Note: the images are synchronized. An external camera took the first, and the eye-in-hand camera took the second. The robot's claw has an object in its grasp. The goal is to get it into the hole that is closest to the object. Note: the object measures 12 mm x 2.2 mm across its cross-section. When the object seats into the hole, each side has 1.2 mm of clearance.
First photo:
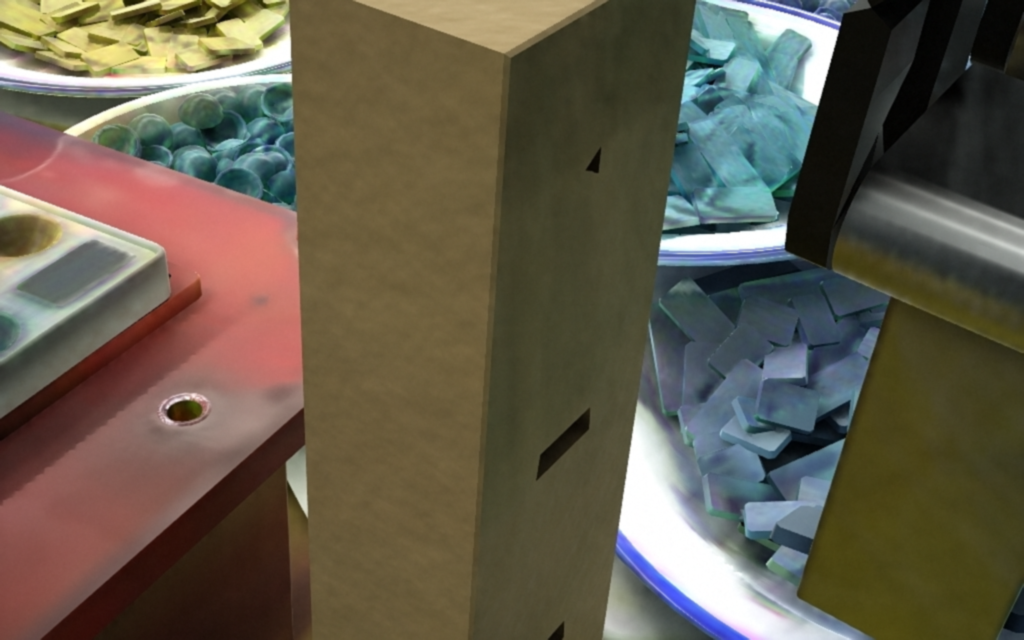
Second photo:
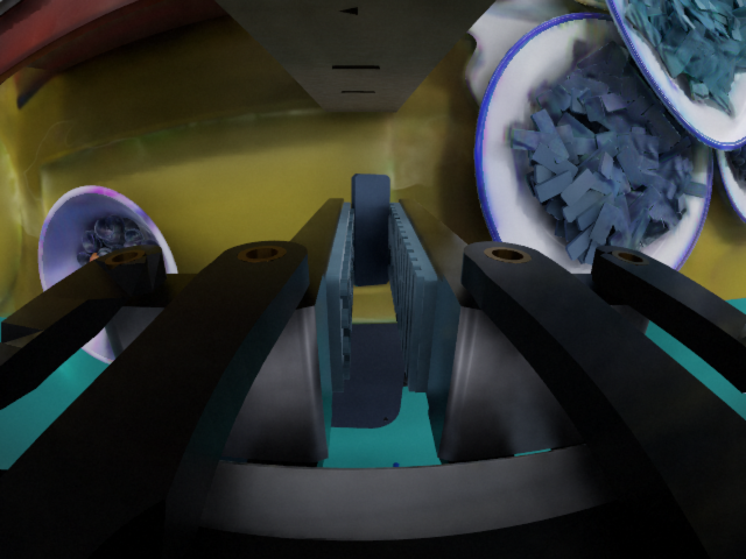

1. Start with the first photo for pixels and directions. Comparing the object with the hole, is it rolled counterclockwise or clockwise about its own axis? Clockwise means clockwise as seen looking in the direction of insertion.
clockwise

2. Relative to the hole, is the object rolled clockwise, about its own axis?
yes
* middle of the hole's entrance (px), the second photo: [355, 67]

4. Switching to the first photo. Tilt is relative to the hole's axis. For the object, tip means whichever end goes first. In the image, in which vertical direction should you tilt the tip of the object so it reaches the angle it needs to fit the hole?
Up
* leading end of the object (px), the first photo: [784, 520]

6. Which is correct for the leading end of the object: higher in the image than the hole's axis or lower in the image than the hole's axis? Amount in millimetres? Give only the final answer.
higher, 4 mm

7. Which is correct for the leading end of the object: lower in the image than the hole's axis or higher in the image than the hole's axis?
higher

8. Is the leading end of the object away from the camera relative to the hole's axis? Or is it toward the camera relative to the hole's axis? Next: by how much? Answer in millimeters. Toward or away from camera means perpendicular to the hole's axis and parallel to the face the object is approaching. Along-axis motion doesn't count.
away, 4 mm

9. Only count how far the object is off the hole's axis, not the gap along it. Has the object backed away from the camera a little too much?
Yes
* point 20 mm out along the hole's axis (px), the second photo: [355, 131]
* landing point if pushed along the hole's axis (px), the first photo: [582, 424]

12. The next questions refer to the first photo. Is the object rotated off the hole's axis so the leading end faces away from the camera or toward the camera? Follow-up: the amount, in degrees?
away, 5°

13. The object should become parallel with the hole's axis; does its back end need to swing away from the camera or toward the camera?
away
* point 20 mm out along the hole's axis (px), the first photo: [685, 501]
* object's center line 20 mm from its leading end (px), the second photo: [371, 239]
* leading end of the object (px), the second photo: [371, 173]
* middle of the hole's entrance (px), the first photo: [564, 442]
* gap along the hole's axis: 33 mm
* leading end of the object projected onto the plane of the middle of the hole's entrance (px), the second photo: [373, 67]
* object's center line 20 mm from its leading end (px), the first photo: [926, 572]

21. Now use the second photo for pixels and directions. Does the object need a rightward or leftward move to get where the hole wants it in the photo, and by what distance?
Leftward, 5 mm

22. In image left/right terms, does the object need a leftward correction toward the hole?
Yes

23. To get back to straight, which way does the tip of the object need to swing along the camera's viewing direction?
Toward the camera

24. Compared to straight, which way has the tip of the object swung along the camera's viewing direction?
Away from the camera
